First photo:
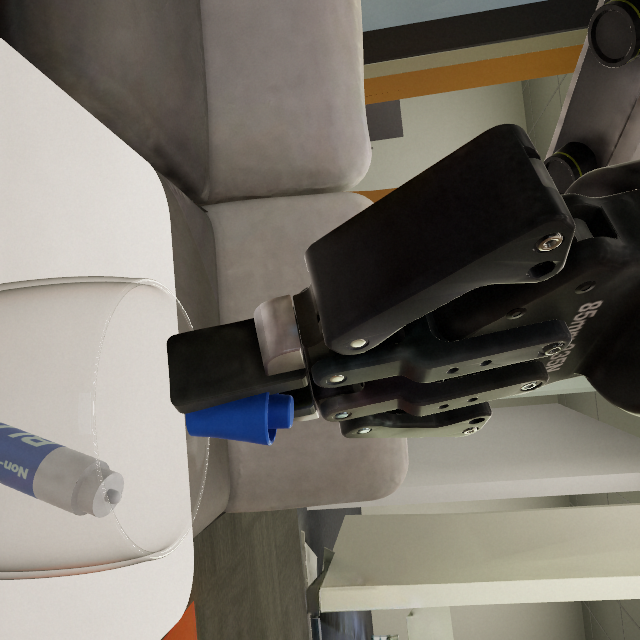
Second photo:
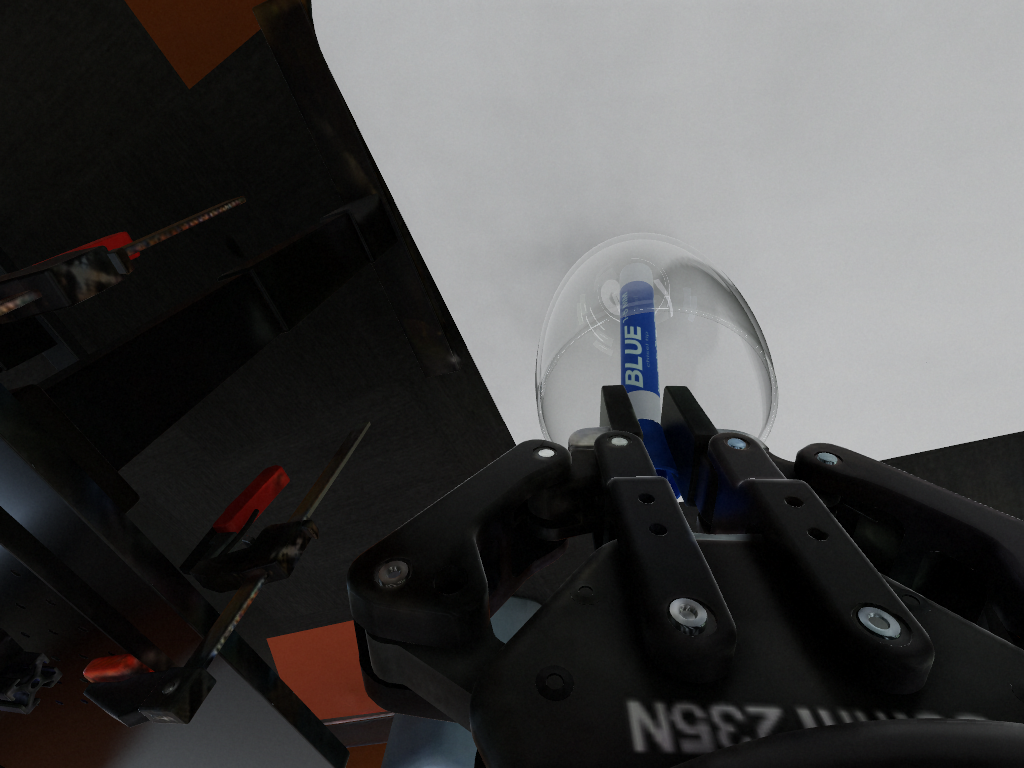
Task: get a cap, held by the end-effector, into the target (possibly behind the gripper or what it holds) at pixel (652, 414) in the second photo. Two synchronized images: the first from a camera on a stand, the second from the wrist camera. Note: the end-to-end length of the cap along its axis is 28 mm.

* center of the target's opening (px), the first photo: [164, 413]
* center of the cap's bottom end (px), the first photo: [194, 408]
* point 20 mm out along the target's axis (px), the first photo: [228, 407]
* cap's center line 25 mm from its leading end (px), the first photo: [280, 411]
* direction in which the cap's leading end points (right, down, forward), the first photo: [-0.99, -0.02, 0.10]
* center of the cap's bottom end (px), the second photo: [640, 436]
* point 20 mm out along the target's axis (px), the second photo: [658, 450]
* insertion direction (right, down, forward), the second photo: [0.14, -0.53, 0.84]
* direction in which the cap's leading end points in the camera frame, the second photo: [0.05, -0.60, 0.80]
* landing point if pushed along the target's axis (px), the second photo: [637, 416]
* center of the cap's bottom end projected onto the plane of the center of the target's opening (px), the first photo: [157, 411]
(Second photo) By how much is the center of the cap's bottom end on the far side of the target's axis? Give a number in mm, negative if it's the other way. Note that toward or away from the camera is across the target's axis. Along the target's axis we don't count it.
0
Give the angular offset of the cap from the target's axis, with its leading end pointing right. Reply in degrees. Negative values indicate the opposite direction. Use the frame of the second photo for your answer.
-4
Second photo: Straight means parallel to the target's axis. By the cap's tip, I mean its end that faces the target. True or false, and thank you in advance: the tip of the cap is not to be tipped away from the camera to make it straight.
False
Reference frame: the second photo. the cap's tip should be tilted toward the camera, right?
no
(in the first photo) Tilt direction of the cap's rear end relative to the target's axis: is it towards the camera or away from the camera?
away
